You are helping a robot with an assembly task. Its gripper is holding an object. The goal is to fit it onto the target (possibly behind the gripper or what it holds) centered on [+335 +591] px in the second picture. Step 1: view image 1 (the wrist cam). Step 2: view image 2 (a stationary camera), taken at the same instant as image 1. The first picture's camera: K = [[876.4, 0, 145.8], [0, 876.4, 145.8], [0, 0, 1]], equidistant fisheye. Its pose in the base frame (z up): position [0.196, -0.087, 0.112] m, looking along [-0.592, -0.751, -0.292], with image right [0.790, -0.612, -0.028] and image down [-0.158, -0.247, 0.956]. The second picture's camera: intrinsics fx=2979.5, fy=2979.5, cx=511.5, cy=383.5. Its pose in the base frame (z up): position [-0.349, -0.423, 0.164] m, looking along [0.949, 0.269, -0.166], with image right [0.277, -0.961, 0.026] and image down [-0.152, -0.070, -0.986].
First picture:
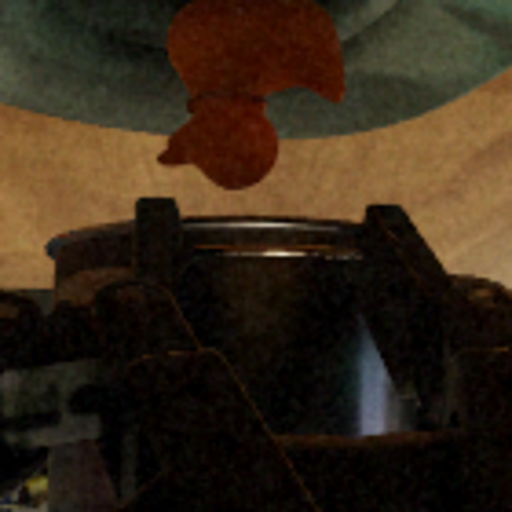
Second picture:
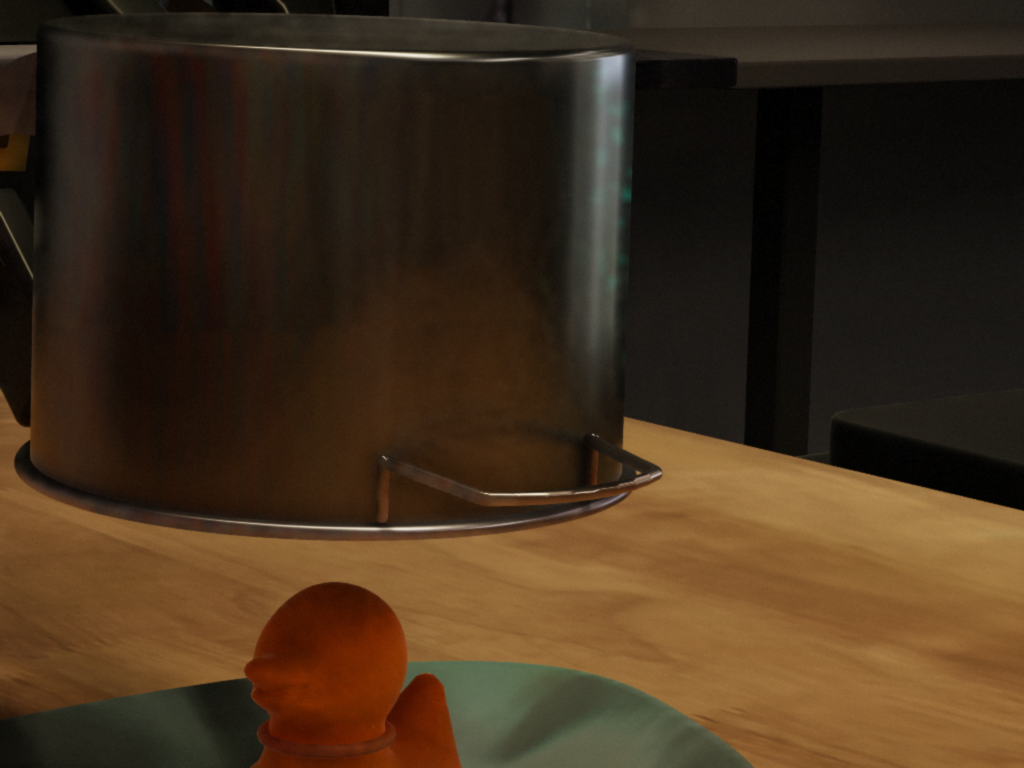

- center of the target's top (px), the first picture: (234, 184)
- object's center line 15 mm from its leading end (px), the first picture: (234, 310)
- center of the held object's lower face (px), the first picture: (234, 252)
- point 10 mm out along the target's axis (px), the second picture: (336, 528)
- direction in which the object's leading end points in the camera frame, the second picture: [-0.04, 0.98, 0.17]
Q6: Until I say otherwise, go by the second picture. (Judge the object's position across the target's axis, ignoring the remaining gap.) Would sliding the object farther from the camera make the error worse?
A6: Yes
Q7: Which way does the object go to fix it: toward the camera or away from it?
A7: Toward the camera, 2 mm.
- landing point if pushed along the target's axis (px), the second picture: (325, 588)
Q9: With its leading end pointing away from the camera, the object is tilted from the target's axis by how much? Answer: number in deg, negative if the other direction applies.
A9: 0
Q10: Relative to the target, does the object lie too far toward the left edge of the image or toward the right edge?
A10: It lies too far toward the left edge.
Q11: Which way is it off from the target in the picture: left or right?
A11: Left
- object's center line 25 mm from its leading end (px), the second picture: (331, 312)
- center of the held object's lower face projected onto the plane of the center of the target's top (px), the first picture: (234, 181)
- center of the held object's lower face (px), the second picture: (327, 472)
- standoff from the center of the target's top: 18 mm
